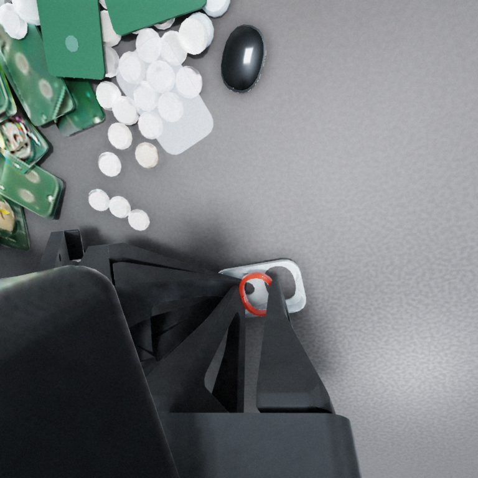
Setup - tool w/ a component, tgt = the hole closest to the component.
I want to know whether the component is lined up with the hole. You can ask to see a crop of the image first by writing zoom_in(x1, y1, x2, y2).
zoom_in(210, 190, 390, 370)
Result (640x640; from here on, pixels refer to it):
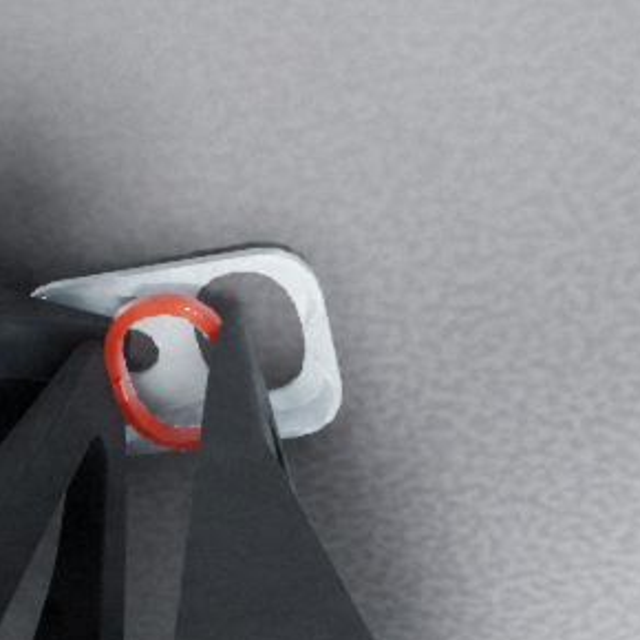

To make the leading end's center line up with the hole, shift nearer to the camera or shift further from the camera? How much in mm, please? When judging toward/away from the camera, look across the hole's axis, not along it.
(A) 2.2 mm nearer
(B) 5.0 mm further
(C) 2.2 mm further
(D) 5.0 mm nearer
C

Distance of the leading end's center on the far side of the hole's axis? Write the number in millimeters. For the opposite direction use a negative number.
-2.2

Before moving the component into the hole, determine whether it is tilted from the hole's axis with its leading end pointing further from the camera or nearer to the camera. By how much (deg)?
0.8° further

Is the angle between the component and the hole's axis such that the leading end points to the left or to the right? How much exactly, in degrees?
2.9° right

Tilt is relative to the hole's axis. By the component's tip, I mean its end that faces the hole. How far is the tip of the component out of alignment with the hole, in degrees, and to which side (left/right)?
2.9 degrees, right
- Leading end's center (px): (175, 366)
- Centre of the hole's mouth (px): (176, 361)
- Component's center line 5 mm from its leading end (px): (171, 383)
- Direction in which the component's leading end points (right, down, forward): [0.21, -0.36, 0.91]
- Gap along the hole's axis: 4.7 mm
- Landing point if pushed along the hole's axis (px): (178, 351)
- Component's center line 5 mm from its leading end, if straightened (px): (173, 384)
